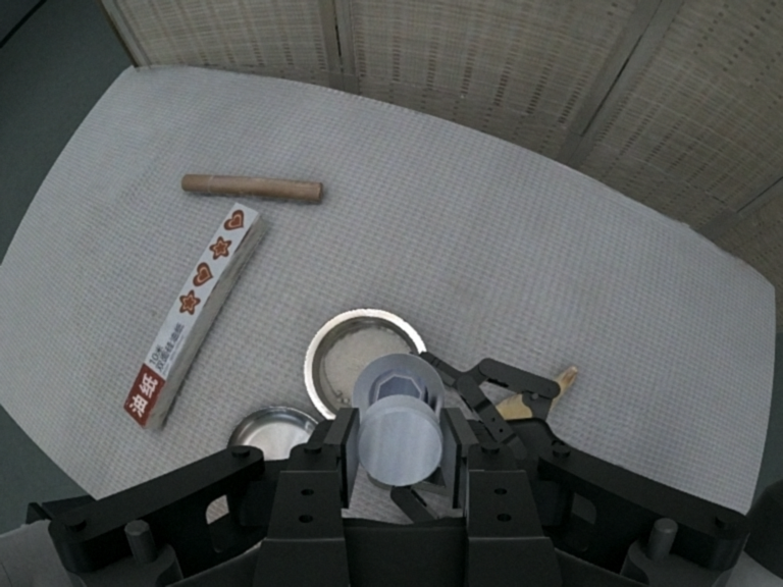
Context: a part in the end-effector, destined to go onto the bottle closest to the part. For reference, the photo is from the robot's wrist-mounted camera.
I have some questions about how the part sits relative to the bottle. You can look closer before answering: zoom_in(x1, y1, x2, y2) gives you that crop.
zoom_in(300, 340, 500, 540)
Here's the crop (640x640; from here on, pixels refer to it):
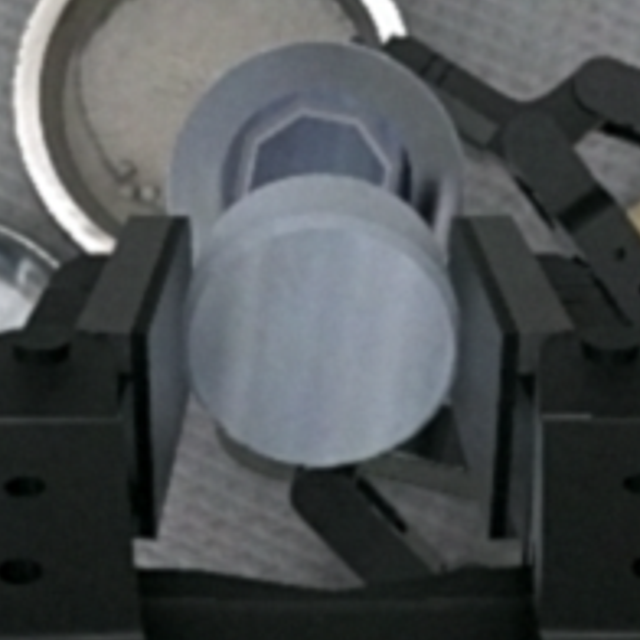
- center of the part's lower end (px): [320, 295]
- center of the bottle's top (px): [317, 181]
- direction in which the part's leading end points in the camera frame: [0.02, -0.02, 1.00]
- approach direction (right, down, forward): [0.01, 0.29, 0.96]
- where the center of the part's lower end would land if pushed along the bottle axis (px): [317, 279]
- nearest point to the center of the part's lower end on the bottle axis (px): [320, 172]
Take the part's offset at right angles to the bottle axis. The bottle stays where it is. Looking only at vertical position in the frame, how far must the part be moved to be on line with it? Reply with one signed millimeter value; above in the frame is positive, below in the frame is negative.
+15.3 mm
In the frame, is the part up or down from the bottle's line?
It's down from the line in the frame.
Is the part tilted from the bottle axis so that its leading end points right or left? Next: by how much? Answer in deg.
0°
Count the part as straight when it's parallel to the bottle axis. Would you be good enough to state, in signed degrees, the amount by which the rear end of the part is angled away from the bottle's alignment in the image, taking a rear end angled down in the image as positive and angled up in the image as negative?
+18°
